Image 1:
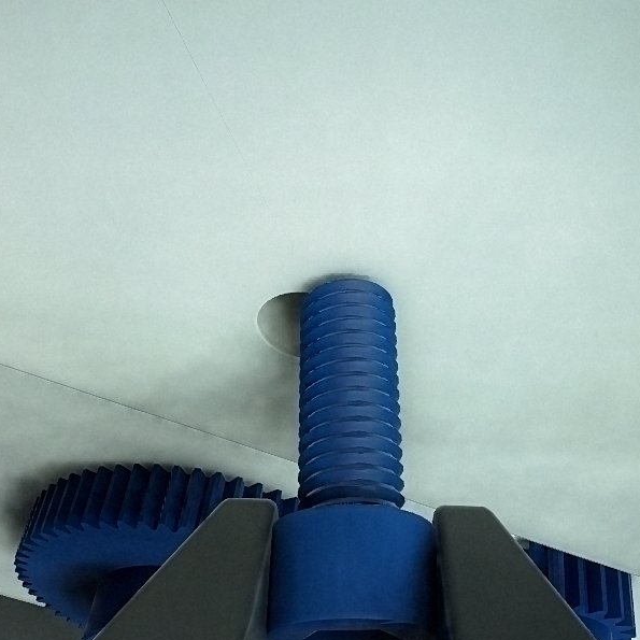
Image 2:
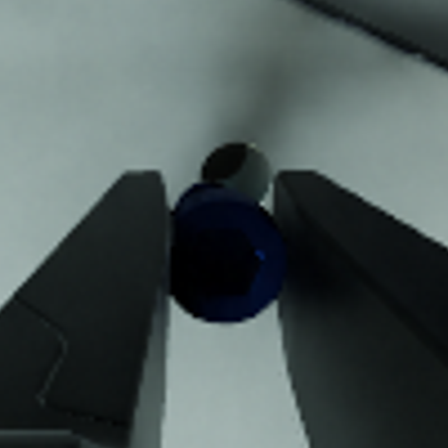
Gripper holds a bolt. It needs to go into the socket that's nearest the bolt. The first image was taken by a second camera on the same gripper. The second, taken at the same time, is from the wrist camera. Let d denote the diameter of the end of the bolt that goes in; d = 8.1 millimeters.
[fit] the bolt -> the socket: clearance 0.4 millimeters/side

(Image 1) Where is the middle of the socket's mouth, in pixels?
x=306, y=327
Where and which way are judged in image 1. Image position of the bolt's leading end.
x=347, y=307
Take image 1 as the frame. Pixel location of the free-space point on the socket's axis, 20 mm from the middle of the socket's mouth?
x=271, y=523
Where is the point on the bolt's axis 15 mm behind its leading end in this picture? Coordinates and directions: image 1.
x=350, y=467
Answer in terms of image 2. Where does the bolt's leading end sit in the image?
x=206, y=213
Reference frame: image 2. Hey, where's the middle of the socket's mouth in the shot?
x=236, y=177
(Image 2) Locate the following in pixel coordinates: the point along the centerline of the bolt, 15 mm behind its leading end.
x=214, y=236
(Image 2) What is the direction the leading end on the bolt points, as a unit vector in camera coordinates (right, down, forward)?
[0.05, -0.10, 0.99]
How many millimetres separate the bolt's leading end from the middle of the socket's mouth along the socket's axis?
1.0 mm
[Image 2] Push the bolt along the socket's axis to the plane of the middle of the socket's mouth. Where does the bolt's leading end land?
x=205, y=210
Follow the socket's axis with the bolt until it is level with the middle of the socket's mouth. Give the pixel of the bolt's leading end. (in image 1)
x=348, y=298
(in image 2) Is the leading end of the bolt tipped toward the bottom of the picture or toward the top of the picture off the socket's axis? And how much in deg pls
7 degrees down
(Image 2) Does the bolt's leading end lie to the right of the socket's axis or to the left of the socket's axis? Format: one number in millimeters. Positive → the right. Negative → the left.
-3.8
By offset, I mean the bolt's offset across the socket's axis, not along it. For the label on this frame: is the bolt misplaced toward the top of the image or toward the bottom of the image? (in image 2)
Bottom
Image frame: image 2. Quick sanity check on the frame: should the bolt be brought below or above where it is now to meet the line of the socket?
Above
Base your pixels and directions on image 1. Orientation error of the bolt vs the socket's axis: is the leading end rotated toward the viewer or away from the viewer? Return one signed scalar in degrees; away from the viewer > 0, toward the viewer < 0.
-7
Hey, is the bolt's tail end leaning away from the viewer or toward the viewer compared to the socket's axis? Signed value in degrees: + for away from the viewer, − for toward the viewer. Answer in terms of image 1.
7
